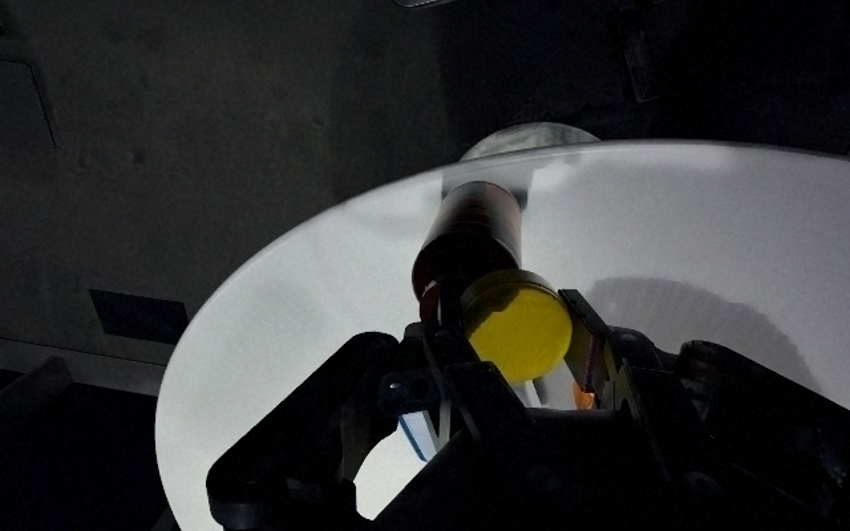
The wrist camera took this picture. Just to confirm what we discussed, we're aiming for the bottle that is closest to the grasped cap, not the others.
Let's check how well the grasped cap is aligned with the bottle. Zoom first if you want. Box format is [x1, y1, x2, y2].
[360, 140, 660, 440]
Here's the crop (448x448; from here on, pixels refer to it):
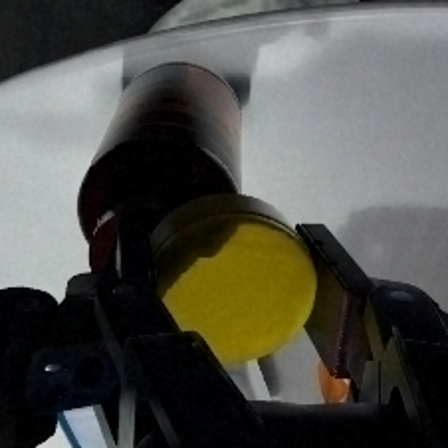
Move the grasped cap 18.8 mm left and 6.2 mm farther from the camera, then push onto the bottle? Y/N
No. Tilt the grasped cap's back end 10.5° left and 4.2° farther from the camera, pivoting on its leading end. Then make that move, and slide it straight on.
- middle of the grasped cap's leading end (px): (221, 264)
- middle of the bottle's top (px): (147, 262)
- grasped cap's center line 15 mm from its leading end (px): (232, 298)
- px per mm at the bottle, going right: 3.7
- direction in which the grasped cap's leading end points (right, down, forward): [0.00, -0.41, 0.91]
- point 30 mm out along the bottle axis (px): (131, 336)
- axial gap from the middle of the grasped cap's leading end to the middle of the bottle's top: 5.3 mm
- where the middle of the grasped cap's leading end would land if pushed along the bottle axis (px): (221, 253)
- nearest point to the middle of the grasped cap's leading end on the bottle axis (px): (145, 273)
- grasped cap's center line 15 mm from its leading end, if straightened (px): (219, 301)
